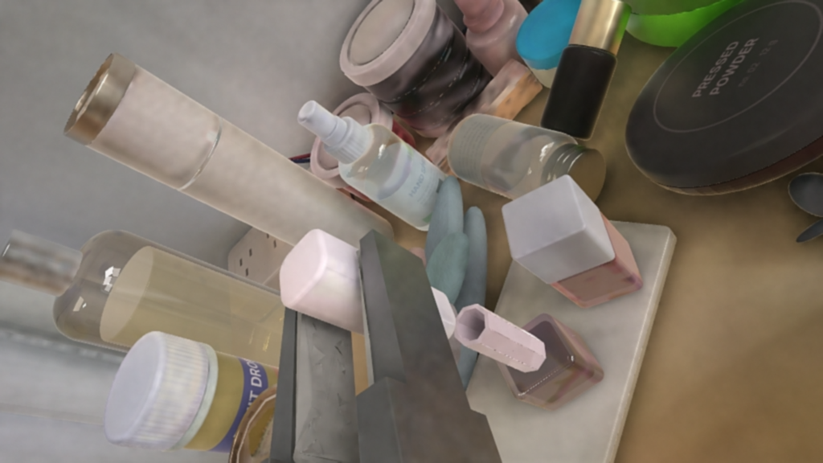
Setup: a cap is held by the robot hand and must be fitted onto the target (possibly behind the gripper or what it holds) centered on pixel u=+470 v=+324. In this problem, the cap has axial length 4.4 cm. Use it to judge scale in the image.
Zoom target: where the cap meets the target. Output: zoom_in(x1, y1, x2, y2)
zoom_in(260, 123, 600, 463)
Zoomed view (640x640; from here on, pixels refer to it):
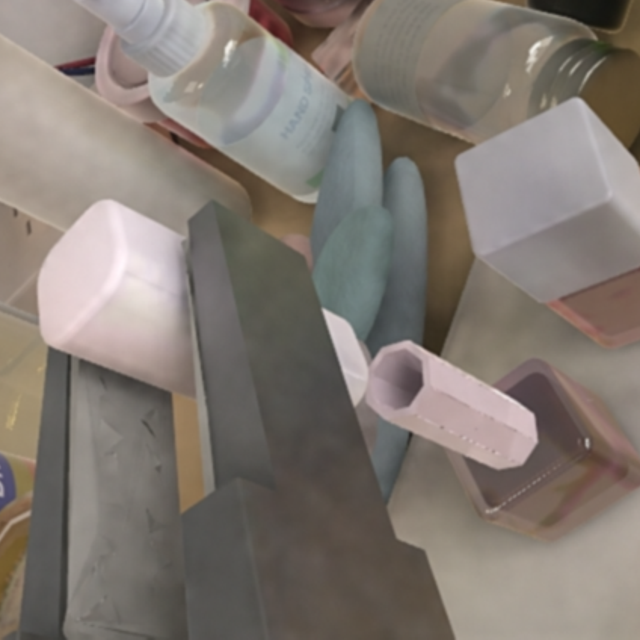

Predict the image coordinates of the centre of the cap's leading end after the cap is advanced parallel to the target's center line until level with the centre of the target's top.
(423,424)

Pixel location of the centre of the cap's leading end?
(321,378)

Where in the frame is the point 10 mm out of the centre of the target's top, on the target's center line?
(363,363)

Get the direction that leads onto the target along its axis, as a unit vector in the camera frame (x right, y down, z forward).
[0.64, 0.40, 0.65]

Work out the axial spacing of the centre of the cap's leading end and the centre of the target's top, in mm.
27.6

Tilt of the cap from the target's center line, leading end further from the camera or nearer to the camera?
nearer

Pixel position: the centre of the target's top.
(396,379)

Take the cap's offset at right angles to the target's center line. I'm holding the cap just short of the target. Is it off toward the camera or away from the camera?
It's off toward the camera.

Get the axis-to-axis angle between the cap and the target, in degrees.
5
